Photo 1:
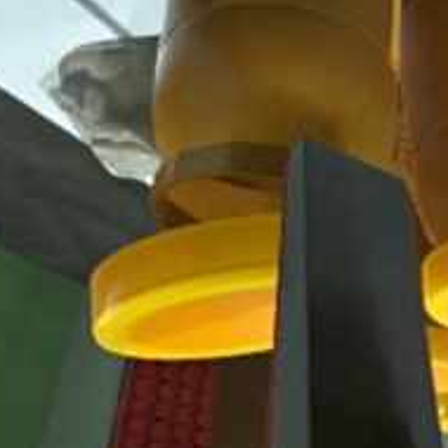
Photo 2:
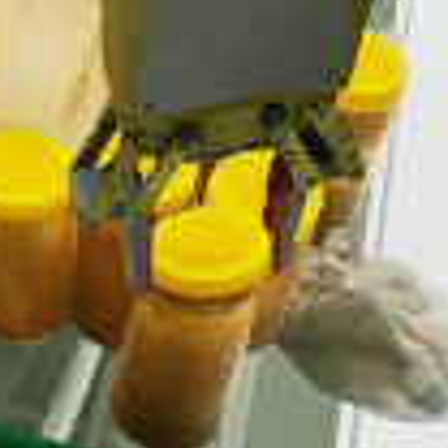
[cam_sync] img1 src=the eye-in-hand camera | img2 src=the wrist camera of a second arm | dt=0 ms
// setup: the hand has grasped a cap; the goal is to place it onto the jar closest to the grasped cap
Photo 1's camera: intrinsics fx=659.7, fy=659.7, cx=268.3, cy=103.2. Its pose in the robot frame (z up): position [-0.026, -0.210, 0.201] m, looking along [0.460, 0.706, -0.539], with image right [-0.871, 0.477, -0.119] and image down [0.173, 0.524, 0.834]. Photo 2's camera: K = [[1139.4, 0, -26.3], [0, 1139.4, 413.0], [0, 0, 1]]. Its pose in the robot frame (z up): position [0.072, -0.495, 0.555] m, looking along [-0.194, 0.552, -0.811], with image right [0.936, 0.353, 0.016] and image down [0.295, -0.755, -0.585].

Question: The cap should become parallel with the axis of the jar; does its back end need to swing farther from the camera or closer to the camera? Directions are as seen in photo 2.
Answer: closer
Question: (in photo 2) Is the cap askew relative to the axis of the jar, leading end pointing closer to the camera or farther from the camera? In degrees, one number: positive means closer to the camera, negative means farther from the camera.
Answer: +9.3
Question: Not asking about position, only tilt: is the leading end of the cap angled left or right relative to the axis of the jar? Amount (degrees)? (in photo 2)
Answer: right, 11.9°
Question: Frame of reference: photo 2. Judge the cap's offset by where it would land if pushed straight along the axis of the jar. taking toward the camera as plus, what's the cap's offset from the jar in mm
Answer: +6.8 mm
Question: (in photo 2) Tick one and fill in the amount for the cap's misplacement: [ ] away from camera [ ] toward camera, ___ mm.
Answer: Toward camera, 6.8 mm
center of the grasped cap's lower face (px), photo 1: [238, 271]
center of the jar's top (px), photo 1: [263, 226]
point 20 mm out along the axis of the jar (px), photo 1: [251, 316]
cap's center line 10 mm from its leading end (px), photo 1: [244, 320]
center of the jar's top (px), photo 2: [204, 268]
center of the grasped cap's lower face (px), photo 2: [206, 260]
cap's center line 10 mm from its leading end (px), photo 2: [206, 242]
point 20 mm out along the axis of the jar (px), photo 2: [212, 239]
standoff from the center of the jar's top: 12.7 mm
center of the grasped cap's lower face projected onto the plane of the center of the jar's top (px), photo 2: [202, 278]
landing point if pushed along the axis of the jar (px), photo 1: [246, 214]
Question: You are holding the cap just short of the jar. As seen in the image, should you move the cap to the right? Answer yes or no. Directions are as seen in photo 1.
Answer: Yes
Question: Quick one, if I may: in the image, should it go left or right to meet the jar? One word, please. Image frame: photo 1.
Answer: right
